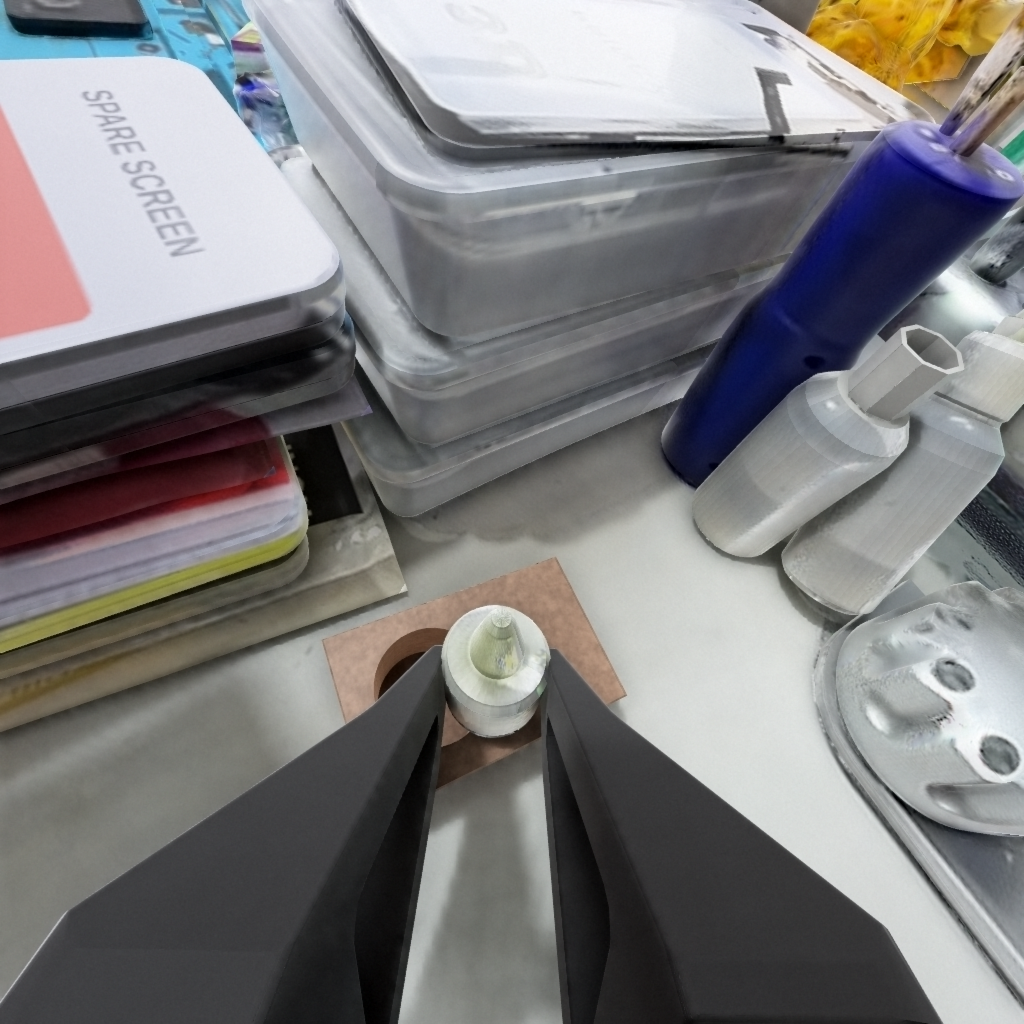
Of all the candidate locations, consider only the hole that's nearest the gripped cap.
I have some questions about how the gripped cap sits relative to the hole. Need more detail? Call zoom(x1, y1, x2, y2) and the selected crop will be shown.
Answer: zoom(290, 540, 640, 890)
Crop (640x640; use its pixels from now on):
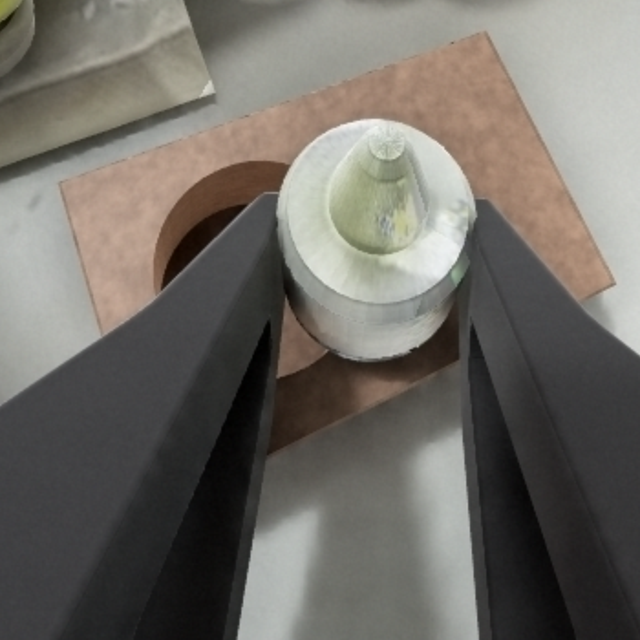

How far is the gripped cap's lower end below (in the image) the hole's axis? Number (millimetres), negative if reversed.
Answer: 1.3

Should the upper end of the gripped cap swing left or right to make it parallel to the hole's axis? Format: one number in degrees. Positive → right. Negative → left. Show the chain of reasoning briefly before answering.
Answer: Bottom at [369, 268]
30 mm back along its center line: [376, 175]
If it were straight, that would be at [415, 209]
The difference has a component of 39.0 px left
At about 9.78 px/mm, that's 39.0 / 9.78 = 4.0 mm
Its upper end leans asin(4.0 / 30) = 8° that way, so its bottom points right
Answer: 8

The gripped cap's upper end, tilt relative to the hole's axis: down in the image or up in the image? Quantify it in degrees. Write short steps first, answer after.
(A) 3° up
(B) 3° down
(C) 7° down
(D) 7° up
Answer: Bottom at [369, 268]
30 mm back along its center line: [376, 175]
If it were straight, that would be at [415, 209]
The difference has a component of 33.4 px up in the image
At about 9.92 px/mm, that's 33.4 / 9.92 = 3.4 mm
Its upper end leans asin(3.4 / 30) = 7° that way, so its bottom points down in the image
Answer: D

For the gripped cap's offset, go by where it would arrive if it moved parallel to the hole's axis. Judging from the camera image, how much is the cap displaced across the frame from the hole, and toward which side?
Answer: 13.6 mm toward the right

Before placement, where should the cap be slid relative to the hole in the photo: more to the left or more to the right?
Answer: It should be slid more to the left.
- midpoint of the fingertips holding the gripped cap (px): [374, 236]
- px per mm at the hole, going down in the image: 7.8
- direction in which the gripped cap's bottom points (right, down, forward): [-0.06, 0.59, 0.80]
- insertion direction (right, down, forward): [-0.19, 0.49, 0.85]

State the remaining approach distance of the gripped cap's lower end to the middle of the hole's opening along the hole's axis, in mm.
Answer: Unclear when looking along the axis: roughly 5 to 19 mm. A look from the side would help.
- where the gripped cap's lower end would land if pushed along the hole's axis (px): [360, 278]
